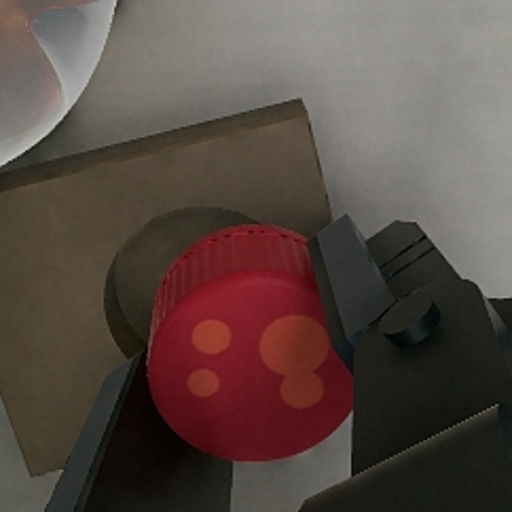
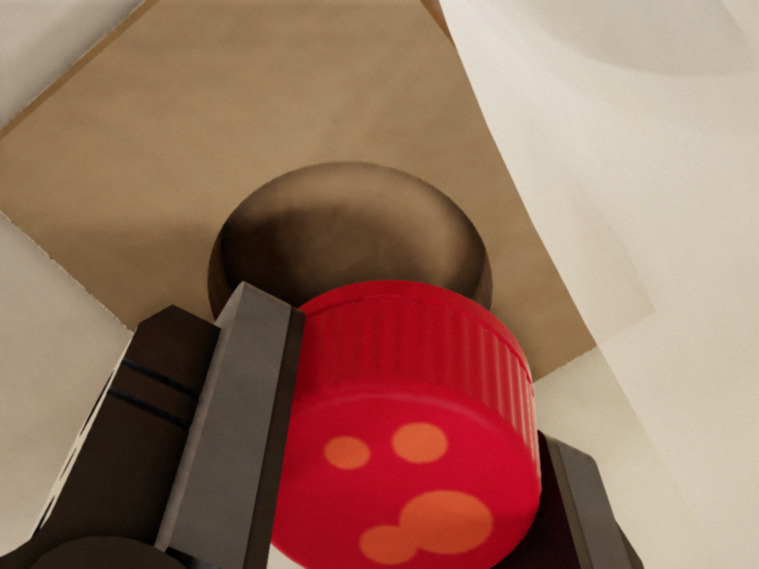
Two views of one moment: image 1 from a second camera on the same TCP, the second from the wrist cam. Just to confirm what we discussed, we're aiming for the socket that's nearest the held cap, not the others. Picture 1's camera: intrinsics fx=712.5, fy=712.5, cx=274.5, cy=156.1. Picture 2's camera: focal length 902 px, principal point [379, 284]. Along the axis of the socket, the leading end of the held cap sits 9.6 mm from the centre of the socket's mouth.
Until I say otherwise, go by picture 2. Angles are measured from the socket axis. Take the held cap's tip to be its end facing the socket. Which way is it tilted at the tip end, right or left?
right

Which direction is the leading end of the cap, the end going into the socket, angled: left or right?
right

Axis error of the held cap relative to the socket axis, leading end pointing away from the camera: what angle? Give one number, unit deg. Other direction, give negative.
-4

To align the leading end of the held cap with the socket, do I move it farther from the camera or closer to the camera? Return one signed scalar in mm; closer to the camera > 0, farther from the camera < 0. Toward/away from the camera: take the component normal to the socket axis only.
6.4

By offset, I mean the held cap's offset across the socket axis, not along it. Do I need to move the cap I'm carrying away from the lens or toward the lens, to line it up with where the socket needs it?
I need to move it toward the lens.
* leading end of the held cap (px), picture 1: [252, 314]
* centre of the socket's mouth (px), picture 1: [203, 302]
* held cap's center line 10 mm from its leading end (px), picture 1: [255, 351]
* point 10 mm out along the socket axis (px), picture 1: [199, 329]
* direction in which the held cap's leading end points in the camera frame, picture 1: [-0.07, -0.29, 0.96]
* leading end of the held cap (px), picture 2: [395, 390]
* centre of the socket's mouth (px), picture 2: [350, 293]
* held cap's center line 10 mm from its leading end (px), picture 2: [389, 457]
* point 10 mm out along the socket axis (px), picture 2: [346, 342]
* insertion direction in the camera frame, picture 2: [0.01, -0.50, 0.86]
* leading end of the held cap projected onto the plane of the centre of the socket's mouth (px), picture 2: [394, 341]
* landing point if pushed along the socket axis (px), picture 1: [253, 289]

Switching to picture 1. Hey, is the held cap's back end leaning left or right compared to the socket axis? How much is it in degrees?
3° right
